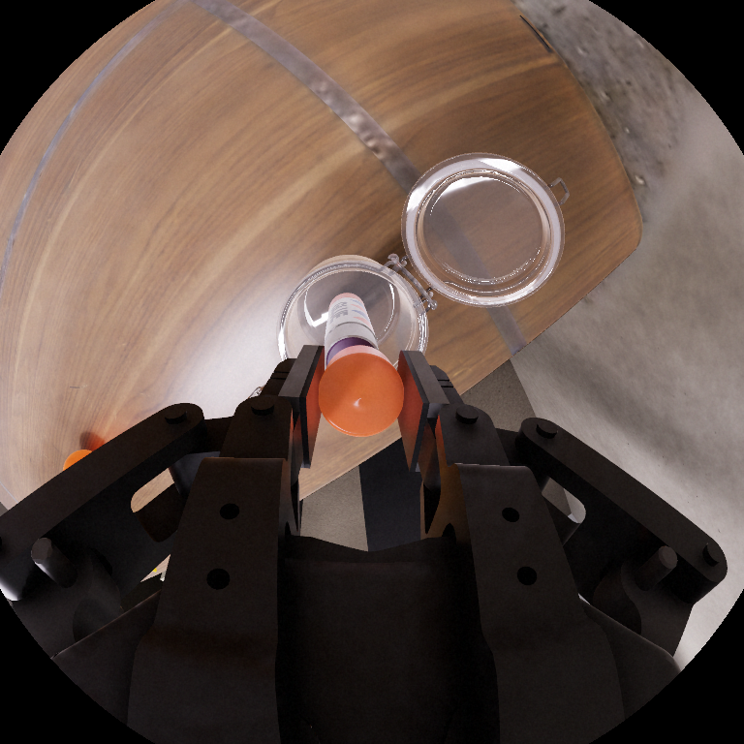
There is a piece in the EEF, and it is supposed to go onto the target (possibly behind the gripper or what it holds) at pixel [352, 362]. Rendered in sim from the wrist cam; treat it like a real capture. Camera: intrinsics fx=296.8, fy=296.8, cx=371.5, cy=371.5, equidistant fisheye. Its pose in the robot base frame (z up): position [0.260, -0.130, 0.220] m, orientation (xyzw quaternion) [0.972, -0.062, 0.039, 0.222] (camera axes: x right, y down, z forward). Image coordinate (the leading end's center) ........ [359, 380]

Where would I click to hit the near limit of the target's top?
[348, 335]
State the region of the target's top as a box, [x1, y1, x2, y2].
[323, 335, 381, 387]
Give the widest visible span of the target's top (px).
58
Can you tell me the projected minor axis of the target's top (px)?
53
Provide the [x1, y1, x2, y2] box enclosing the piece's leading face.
[324, 345, 394, 414]
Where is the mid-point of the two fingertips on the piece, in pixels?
[361, 382]
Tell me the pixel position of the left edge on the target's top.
[323, 366]
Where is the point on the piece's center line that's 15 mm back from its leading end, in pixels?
[360, 389]
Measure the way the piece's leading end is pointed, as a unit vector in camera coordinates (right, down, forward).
[-0.06, -0.17, 0.98]
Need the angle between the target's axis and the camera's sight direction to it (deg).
24
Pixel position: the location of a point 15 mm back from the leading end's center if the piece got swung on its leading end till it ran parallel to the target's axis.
[362, 400]
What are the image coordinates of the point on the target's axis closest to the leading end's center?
[354, 379]
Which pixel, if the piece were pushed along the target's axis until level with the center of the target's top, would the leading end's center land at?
[357, 363]
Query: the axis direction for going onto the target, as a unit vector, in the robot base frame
[0.00, 0.00, -1.00]
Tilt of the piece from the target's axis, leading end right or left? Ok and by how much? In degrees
1 degree right
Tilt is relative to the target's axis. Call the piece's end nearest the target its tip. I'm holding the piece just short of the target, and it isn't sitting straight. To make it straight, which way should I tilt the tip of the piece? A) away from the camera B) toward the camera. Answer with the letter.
B
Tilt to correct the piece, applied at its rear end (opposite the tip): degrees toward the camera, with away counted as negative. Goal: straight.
-15°
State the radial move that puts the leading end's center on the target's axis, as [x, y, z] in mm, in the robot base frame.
[-2.0, 0.6, 0.0]
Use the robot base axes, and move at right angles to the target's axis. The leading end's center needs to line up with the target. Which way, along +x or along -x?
-x
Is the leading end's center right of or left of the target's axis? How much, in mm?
2.0 mm right
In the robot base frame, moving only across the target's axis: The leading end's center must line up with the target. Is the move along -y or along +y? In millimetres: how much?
0.6 mm +y
